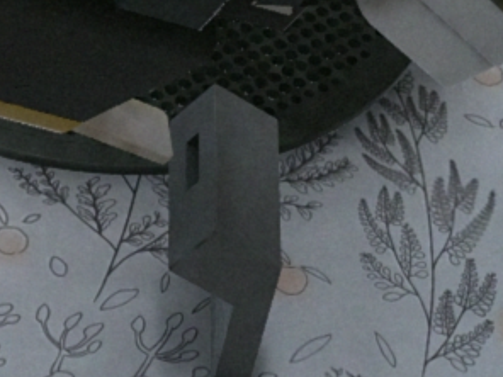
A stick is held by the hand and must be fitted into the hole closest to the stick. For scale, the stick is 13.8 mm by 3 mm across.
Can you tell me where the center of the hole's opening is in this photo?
(192, 161)
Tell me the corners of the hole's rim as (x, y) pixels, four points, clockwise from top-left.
(186, 142), (199, 131), (199, 181), (185, 192)
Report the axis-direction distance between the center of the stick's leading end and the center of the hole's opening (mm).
9.9 mm
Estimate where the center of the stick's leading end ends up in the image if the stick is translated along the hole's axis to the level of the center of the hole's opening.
(200, 157)
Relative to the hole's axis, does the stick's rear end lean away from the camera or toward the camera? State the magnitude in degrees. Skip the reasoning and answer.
Toward, 8.9°
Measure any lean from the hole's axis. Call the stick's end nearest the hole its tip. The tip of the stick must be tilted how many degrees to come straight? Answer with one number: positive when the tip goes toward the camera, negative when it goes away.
+8.9°
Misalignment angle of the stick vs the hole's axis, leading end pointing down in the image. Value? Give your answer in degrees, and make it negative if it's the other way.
-7.0
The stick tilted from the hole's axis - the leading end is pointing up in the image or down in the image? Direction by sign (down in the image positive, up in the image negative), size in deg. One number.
-7.0
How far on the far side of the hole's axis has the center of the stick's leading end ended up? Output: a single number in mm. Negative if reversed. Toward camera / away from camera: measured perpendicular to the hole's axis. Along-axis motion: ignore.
-2.3
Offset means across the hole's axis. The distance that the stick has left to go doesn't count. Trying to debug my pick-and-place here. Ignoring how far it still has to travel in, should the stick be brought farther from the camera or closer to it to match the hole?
Farther
